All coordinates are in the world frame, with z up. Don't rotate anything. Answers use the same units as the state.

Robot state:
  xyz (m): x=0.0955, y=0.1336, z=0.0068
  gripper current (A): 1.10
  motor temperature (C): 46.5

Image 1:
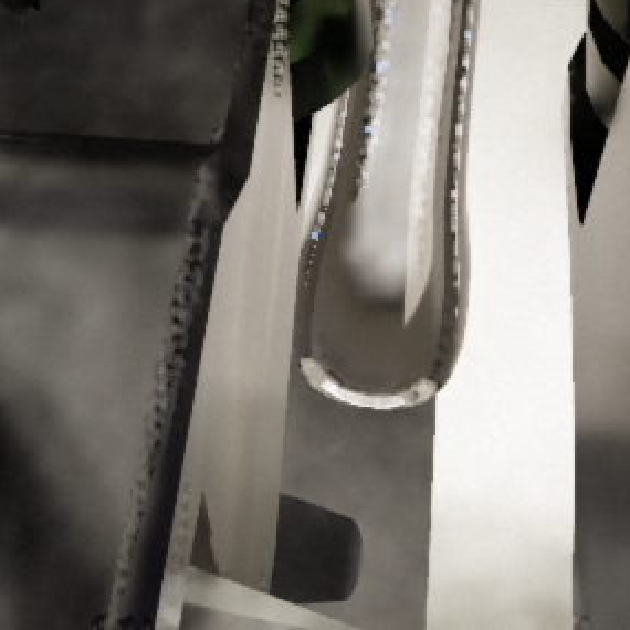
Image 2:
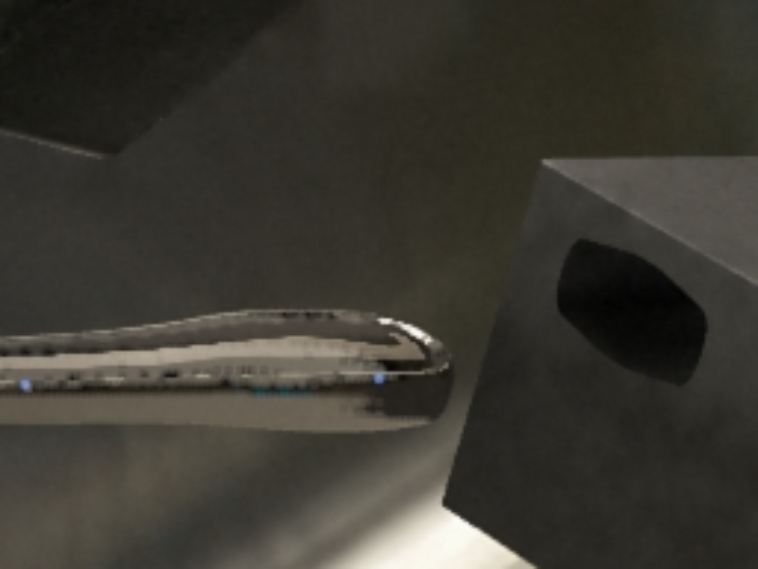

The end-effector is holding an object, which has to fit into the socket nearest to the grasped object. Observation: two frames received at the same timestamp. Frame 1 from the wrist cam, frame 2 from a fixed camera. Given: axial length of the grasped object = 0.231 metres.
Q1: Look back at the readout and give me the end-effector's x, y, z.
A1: x=0.0955, y=0.1336, z=0.0068

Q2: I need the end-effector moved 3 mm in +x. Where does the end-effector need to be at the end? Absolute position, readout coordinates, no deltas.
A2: x=0.0985, y=0.1336, z=0.0068
